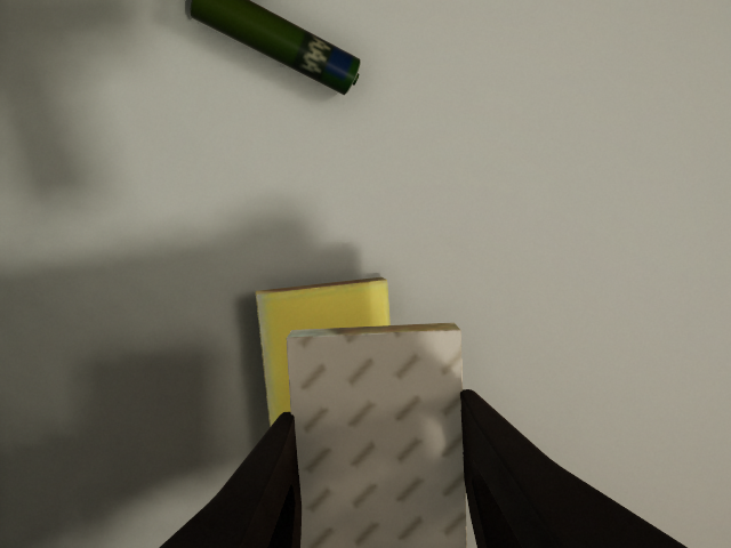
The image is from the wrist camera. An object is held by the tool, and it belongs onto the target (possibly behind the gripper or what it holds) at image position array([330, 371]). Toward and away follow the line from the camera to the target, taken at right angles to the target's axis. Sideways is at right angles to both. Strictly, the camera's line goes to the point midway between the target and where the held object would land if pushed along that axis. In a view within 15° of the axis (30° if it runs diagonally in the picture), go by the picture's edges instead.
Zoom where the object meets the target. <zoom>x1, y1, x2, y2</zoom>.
<zoom>90, 168, 470, 548</zoom>
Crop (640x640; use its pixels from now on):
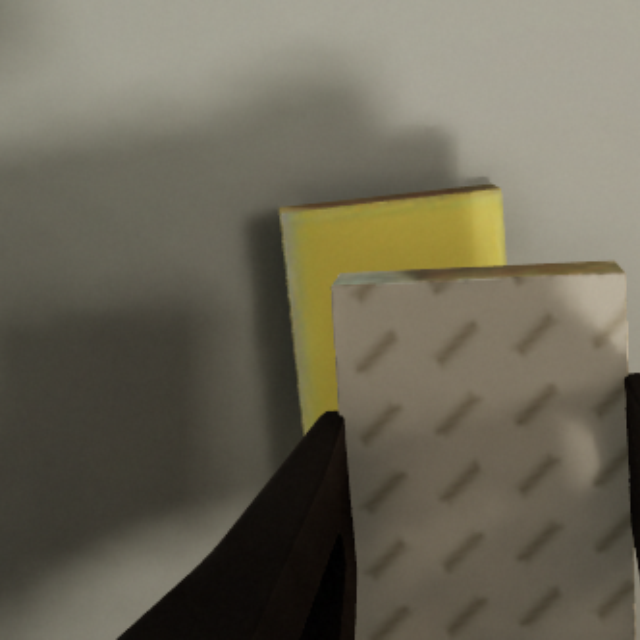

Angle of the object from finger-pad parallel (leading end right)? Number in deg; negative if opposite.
0

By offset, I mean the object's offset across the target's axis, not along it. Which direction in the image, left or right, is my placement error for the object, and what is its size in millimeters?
Right, 2.4 mm

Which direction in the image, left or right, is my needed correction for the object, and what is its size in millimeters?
Left, 2.4 mm

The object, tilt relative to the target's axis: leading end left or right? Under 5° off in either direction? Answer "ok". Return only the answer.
right

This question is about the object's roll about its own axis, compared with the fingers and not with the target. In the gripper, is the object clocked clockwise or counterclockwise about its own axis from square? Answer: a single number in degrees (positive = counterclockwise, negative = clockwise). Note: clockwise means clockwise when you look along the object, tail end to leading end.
-1

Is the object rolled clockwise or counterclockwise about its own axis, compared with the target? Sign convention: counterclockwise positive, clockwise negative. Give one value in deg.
-2

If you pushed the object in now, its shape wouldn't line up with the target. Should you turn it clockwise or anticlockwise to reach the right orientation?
Turn it anticlockwise.

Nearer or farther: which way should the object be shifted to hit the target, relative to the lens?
Nearer

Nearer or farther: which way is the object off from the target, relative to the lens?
Farther

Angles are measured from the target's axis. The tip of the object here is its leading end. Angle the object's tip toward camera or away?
toward
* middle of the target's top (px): (405, 342)
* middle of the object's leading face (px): (485, 449)
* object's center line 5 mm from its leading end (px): (486, 465)
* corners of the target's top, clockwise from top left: (279, 217), (502, 191), (518, 455), (309, 494)
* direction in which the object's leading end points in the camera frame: [0.00, -0.10, 0.99]
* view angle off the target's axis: 22°
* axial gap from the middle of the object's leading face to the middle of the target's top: 37.5 mm
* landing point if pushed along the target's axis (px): (428, 354)
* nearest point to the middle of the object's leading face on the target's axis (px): (456, 435)
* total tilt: 14°
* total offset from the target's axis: 4.7 mm
